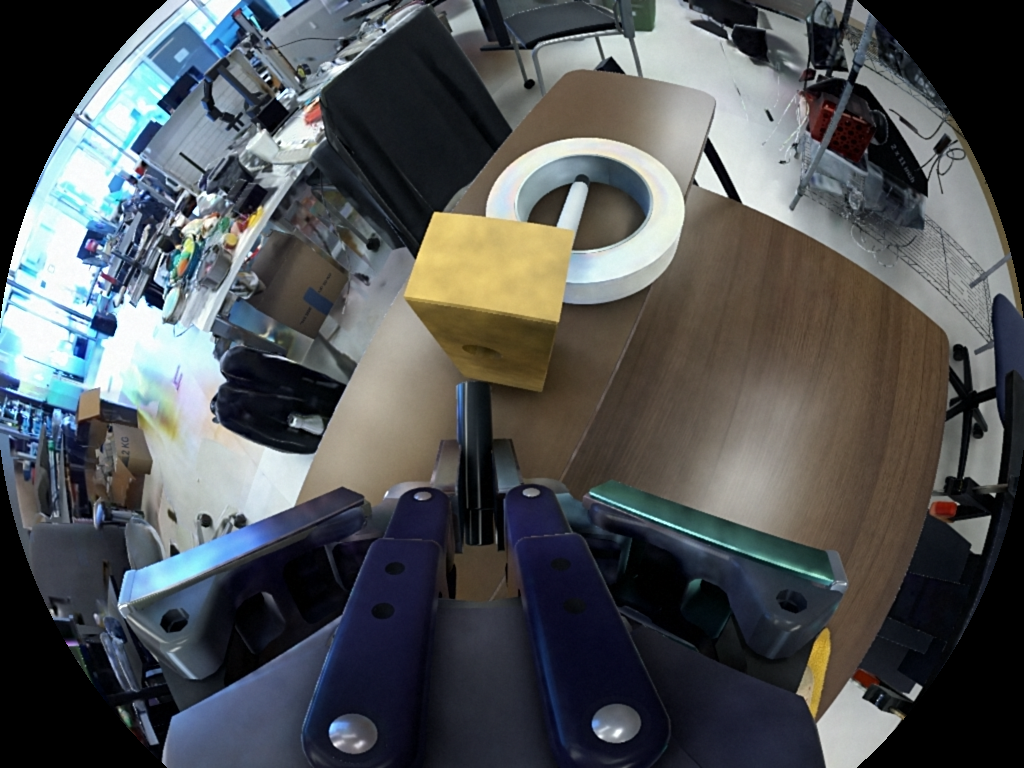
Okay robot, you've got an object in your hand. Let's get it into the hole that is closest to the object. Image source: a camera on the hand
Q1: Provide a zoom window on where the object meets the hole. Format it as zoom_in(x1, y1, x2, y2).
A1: zoom_in(360, 280, 600, 520)
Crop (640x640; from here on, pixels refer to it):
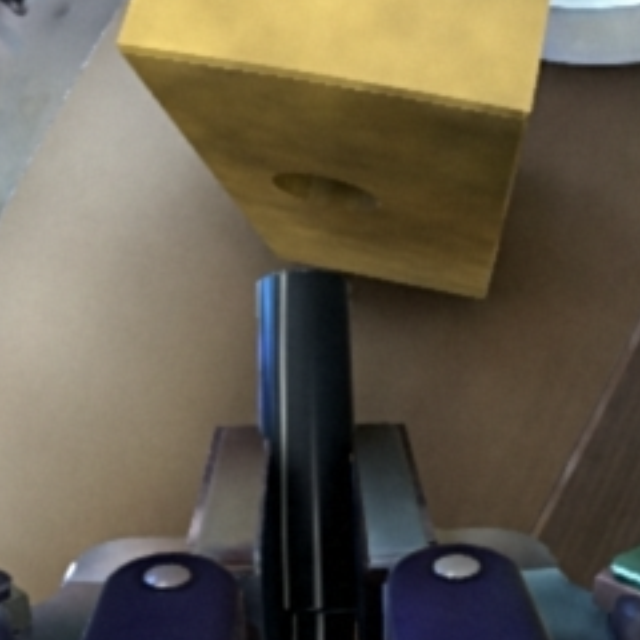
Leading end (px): [303, 283]
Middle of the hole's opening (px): [325, 192]
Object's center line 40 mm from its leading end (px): [314, 594]
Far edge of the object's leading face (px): [302, 297]
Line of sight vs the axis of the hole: 75°
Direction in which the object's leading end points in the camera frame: [-0.05, -0.95, 0.32]

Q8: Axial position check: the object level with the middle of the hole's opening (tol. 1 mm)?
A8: No
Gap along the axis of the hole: 13 mm
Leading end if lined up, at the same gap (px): [303, 286]
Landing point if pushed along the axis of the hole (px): [326, 187]

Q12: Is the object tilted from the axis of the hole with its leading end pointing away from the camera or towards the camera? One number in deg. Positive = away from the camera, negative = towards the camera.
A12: 10

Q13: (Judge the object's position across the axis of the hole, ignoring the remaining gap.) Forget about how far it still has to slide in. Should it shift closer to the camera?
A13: No

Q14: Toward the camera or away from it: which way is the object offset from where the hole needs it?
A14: Toward
